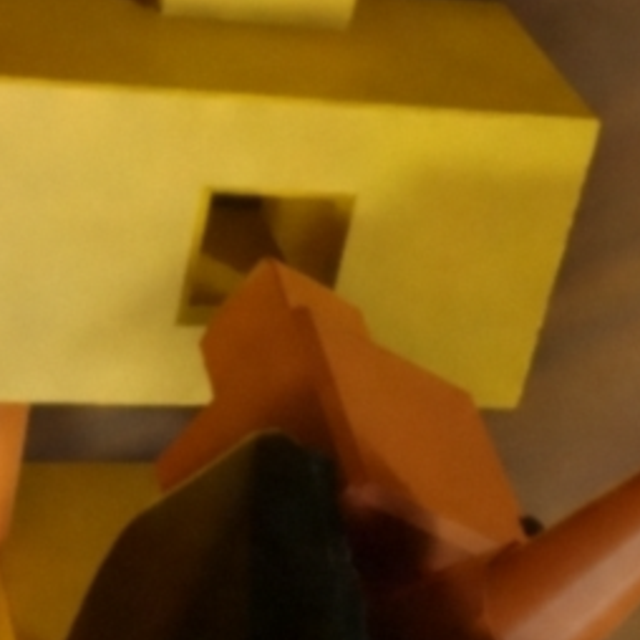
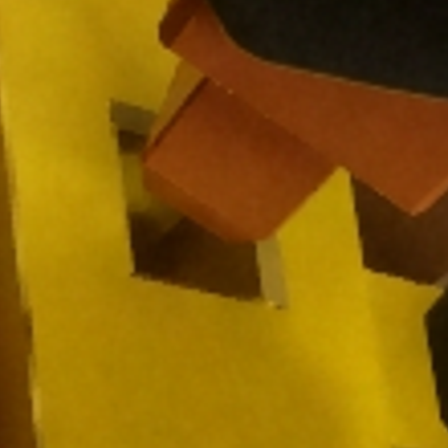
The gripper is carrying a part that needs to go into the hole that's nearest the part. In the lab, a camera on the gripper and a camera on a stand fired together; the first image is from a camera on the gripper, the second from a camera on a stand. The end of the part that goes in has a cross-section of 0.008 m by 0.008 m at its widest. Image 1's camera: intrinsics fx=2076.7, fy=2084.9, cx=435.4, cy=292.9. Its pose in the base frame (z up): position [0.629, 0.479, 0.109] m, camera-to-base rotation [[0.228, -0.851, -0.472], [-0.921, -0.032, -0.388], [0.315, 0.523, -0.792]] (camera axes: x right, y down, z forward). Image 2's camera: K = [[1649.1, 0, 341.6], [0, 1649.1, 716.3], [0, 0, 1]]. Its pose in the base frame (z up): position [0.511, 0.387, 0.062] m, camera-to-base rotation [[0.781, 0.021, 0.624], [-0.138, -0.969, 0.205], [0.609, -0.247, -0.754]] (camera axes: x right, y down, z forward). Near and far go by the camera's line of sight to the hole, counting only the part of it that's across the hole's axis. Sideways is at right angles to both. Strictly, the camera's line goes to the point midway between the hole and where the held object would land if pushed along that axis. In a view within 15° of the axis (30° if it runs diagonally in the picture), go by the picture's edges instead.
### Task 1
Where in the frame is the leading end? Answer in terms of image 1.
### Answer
[271, 300]
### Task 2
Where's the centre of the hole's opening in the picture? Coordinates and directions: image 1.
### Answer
[265, 259]
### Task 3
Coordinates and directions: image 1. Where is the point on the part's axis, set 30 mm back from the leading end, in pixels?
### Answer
[377, 623]
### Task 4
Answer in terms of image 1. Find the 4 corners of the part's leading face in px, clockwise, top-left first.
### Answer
[263, 243], [341, 286], [278, 355], [200, 315]
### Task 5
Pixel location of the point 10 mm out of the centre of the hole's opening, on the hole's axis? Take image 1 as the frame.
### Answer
[305, 340]
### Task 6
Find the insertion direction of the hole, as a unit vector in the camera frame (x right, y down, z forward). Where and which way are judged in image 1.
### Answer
[-0.31, -0.52, 0.79]
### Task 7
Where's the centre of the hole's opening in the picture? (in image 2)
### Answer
[200, 207]
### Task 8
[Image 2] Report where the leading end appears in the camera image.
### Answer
[198, 180]
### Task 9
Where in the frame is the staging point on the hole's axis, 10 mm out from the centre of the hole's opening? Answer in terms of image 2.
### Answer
[304, 115]
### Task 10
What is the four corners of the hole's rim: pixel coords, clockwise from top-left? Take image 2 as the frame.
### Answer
[117, 110], [258, 150], [279, 300], [137, 268]
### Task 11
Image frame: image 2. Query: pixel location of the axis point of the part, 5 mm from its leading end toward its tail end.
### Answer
[242, 129]
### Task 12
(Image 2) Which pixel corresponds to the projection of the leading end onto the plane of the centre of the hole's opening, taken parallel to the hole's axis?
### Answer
[175, 202]
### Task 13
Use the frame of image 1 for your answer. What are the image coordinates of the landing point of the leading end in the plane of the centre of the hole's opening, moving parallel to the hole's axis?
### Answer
[262, 281]
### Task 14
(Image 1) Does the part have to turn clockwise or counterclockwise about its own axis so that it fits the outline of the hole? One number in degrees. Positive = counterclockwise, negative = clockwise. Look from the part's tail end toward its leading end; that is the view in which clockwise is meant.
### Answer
26.5
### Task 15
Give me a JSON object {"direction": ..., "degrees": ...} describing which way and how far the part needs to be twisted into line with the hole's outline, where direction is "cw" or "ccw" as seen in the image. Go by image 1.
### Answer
{"direction": "ccw", "degrees": 26.5}
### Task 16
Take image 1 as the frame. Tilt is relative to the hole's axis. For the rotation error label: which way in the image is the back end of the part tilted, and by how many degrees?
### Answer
Left, 4.6°
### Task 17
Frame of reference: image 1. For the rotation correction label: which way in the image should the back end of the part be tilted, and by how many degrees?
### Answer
Right, 4.6°
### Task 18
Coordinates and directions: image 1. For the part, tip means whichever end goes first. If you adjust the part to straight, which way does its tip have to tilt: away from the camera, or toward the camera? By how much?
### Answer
Away from the camera, 3.1 degrees
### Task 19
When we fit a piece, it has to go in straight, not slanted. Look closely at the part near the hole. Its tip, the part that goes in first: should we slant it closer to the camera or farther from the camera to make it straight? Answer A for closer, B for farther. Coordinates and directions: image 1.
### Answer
B
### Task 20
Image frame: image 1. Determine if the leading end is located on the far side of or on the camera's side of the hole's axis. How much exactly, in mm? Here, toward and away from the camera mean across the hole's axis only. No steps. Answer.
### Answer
Far side, 1.5 mm
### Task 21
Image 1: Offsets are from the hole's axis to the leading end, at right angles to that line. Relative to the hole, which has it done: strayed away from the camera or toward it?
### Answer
away
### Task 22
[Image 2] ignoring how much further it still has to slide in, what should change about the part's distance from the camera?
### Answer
make it farther
